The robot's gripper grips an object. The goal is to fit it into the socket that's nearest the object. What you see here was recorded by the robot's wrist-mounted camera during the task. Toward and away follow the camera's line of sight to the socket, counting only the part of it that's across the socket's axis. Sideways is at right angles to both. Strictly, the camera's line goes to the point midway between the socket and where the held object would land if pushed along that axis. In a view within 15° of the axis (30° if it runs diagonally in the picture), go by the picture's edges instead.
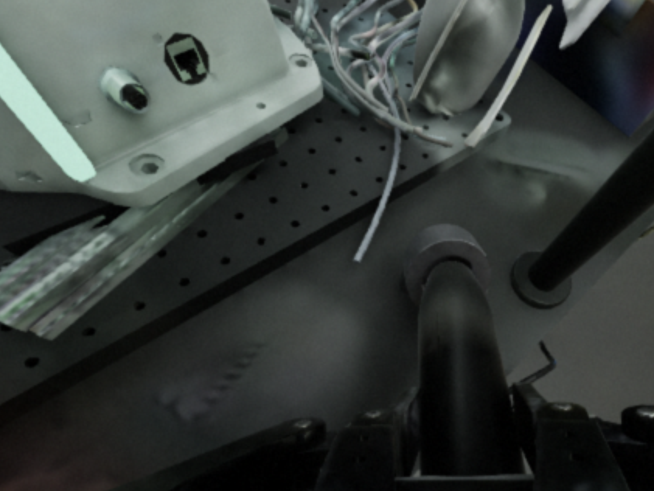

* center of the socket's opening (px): (449, 281)
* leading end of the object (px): (450, 276)
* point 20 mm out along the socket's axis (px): (455, 298)
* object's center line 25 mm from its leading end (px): (453, 308)
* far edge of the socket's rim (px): (457, 303)
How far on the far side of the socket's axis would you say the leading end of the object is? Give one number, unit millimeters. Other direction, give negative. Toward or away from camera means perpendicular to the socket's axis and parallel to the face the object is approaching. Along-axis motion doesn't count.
-5.7
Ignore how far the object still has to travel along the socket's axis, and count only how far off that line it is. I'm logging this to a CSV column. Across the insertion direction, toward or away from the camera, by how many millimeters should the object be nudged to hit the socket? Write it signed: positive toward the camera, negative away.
-5.7
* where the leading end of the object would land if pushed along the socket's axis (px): (448, 272)
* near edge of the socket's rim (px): (440, 257)
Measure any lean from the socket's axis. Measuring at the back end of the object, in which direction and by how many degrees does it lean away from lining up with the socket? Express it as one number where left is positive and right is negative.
+10°
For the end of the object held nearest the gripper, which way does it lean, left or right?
left
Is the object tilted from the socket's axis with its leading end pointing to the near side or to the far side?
near side
